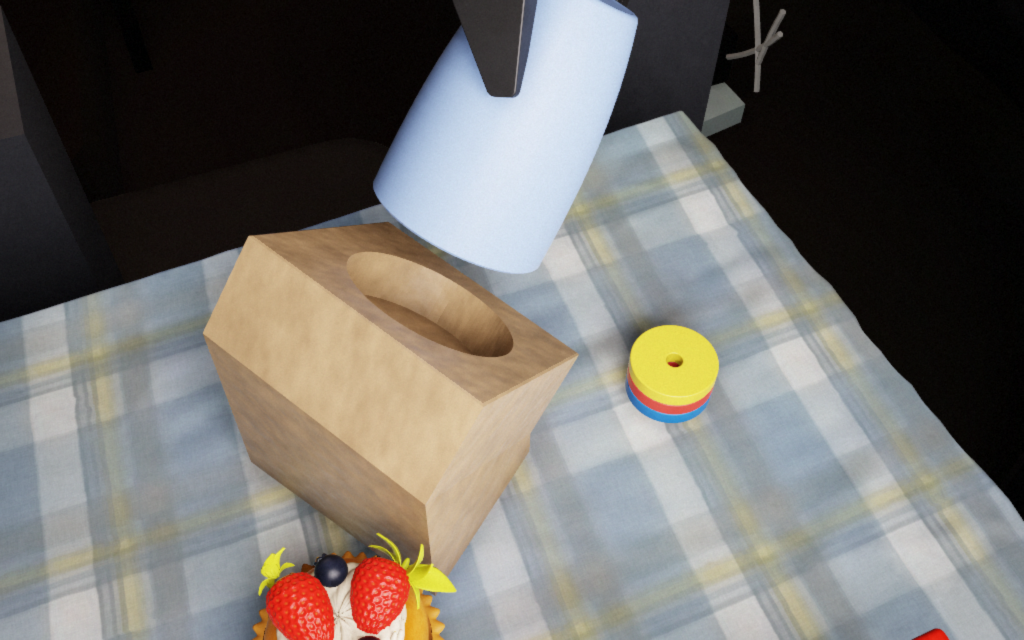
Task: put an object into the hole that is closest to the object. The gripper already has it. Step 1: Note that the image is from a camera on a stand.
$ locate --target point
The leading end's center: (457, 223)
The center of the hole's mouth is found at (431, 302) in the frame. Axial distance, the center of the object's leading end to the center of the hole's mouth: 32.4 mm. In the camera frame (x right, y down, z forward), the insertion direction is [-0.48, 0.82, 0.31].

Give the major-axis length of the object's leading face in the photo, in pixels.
186 px

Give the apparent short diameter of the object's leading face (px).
59 px

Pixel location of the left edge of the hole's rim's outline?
(349, 257)

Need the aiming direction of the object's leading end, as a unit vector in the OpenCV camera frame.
[-0.46, 0.81, 0.37]

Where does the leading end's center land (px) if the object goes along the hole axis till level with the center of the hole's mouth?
(421, 288)

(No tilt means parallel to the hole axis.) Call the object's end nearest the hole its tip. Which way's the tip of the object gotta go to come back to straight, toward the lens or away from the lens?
Toward

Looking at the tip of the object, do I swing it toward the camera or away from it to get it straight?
Toward

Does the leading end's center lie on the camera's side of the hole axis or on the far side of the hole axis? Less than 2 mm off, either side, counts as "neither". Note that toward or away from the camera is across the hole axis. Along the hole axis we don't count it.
far side

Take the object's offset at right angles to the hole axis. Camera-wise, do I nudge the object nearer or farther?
nearer

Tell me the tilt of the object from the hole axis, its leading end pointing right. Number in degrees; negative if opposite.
1

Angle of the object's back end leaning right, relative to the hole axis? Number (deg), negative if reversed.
-1
